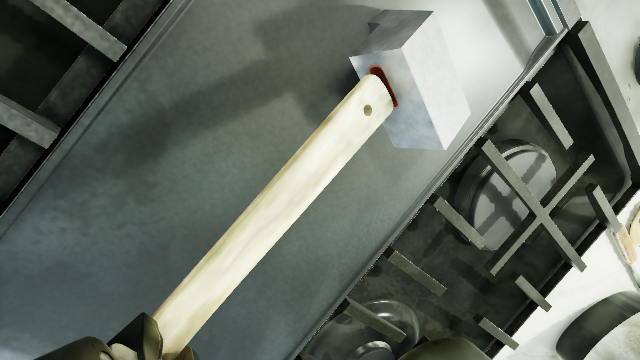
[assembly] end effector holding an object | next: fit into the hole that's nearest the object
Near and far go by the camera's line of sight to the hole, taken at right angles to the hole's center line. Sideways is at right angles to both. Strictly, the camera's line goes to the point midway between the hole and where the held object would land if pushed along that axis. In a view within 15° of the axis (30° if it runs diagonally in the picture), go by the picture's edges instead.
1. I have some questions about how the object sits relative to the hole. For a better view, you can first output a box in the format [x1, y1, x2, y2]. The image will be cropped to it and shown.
[270, 50, 450, 230]
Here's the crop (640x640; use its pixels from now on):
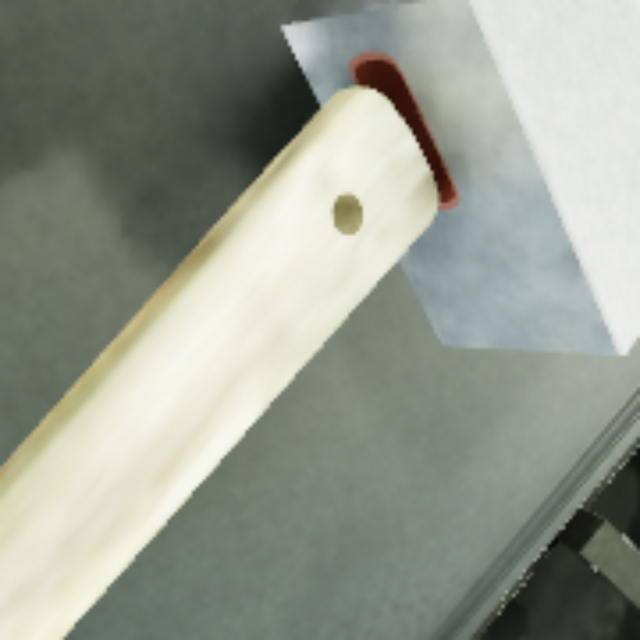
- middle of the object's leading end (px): [401, 138]
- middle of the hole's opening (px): [405, 134]
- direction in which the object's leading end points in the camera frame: [0.59, -0.70, 0.42]
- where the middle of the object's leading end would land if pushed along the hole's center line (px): [411, 126]
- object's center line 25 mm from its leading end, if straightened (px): [314, 238]
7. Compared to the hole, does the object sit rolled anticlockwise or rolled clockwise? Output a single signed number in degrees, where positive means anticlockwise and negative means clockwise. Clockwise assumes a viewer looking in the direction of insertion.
6
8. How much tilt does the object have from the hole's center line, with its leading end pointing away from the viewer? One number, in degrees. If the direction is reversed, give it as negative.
0
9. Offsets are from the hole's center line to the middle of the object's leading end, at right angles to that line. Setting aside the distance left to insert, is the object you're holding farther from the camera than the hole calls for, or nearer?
Nearer
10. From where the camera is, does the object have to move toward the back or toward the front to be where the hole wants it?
back
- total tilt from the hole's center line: 0°
